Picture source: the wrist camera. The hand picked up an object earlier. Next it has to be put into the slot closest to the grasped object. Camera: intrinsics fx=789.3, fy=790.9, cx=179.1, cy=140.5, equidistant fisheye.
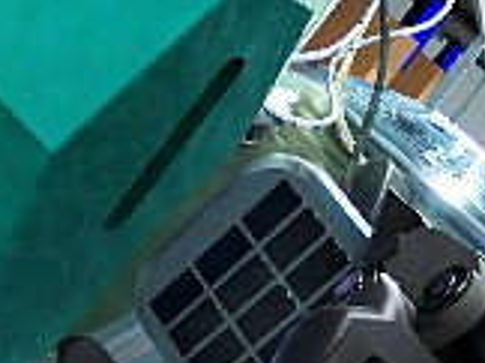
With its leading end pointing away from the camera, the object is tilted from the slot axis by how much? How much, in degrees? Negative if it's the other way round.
12

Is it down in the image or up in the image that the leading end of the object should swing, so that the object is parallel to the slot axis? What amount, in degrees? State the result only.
Down, 10°
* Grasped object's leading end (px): (204, 213)
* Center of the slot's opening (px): (171, 148)
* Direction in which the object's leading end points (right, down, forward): [-0.52, -0.71, 0.48]
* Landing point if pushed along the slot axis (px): (149, 162)
